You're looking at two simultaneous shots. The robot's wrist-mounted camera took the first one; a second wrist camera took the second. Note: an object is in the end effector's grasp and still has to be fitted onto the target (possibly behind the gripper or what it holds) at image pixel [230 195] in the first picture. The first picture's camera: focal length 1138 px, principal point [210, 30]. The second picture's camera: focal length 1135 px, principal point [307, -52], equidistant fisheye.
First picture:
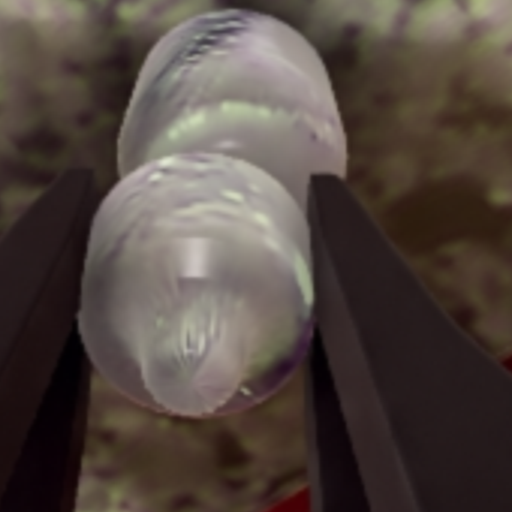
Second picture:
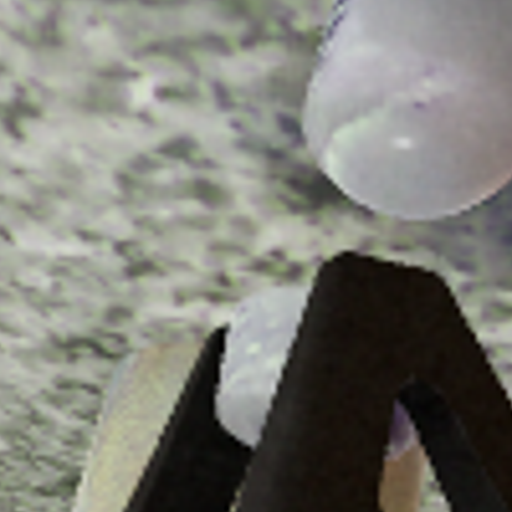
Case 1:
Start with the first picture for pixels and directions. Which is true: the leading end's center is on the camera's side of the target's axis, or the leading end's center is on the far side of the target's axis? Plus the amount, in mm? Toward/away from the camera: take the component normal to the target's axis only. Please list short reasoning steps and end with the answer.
The first picture: leading end at [200, 248], target at [230, 195]
The second picture: leading end at [331, 329], target at [407, 187]
Let g be the gap along the axis, d the offset away from the first picture's camera, and s the offset to the right in the first picture
s ≈ -3.0 mm
In the first picture it looks 5.4 mm out along the axis: 0.48 g + 0.88 d + 0.02 s = 5.4
In the second picture it looks 17.4 mm out along the axis: 0.82 g + 0.31 d - 0.47 s = 17.4
Solving: g = 21.6 mm, d = -5.6 mm
Final answer: Camera's side, 5.6 mm
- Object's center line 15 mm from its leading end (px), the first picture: [193, 339]
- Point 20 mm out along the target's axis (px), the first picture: [228, 288]
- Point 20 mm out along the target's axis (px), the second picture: [387, 327]
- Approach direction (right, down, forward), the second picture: [0.17, -0.68, 0.71]
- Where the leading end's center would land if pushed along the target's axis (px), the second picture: [358, 178]
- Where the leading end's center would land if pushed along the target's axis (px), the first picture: [207, 153]
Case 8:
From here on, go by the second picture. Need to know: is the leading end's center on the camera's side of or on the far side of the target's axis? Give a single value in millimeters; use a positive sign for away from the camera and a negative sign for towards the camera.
-0.4
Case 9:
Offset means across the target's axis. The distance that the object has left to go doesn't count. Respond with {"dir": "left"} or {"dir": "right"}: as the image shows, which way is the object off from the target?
{"dir": "left"}
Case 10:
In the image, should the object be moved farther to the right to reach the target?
Yes
